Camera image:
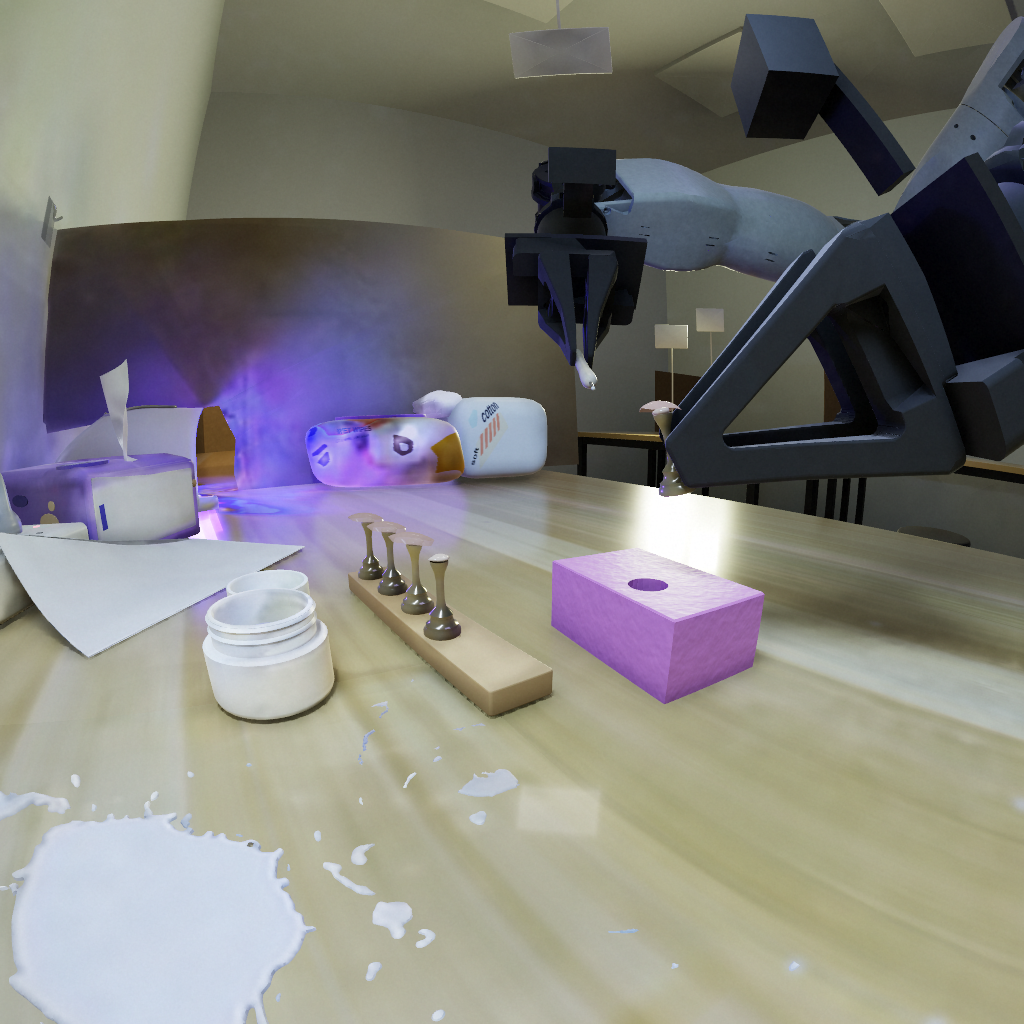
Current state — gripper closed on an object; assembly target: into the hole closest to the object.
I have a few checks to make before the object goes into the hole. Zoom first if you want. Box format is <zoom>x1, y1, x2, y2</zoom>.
<zoom>540, 350, 810, 620</zoom>
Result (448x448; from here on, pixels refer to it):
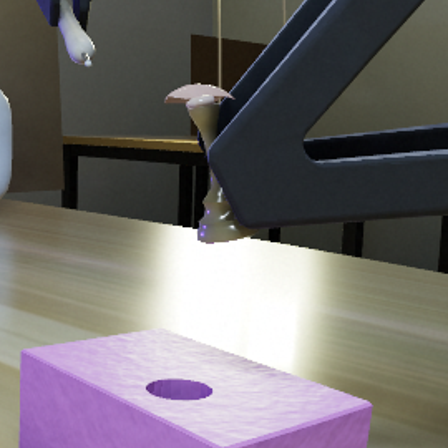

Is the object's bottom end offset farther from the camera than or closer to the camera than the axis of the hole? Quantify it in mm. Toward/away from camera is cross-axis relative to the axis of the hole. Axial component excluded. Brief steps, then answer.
Leading end at (229,236), hole at (179,389)
Gap along the axis ≈ 26.2 mm
Pushed straight in, it lands at (219,382)
Its miss has a component of 9.9 px farther from the camera
Scale that way ≈ 1.78 px/mm
Offset = 9.9 / 1.78 = 5.6 mm
Answer: farther, 5.6 mm

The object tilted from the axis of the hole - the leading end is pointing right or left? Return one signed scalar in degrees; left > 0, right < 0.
-13

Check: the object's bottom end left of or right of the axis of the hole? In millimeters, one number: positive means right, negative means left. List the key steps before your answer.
Leading end at (229,236), hole at (179,389)
Gap along the axis ≈ 26.2 mm
Pushed straight in, it lands at (219,382)
Its miss has a component of 39.9 px right
Scale that way ≈ 5.62 px/mm
Offset = 39.9 / 5.62 = 7.1 mm
Answer: 7.1
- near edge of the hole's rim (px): (177,400)
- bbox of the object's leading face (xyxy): [198, 228, 260, 244]
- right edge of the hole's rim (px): (213,391)
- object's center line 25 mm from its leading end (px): (200,92)
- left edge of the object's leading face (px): (197,241)
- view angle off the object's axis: 80°
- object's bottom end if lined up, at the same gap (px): (187,238)
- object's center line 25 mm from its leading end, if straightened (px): (233,89)
